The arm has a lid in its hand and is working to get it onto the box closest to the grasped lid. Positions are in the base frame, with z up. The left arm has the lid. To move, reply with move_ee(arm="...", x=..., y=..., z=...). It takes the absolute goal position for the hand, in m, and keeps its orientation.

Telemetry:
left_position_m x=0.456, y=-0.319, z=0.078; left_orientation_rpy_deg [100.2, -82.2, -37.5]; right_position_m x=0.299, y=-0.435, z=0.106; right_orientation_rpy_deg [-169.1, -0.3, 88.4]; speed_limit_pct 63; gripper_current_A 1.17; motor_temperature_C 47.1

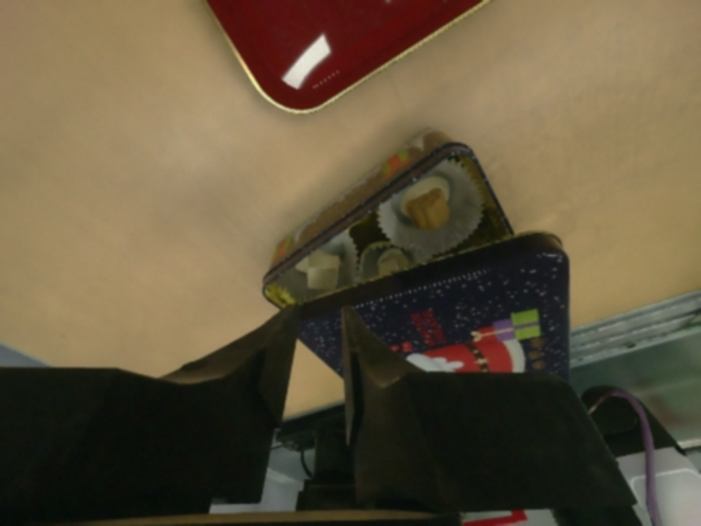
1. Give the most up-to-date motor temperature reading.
47.1 C
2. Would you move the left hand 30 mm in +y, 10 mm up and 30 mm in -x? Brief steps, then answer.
Now at x=0.456, y=-0.319, z=0.078
Move by x=-0.030, y=0.030, z=0.010
x: 0.456 - 0.030 = 0.426
y: -0.319 + 0.030 = -0.289
z: 0.078 + 0.010 = 0.088
Answer: move_ee(arm="left", x=0.426, y=-0.289, z=0.088)
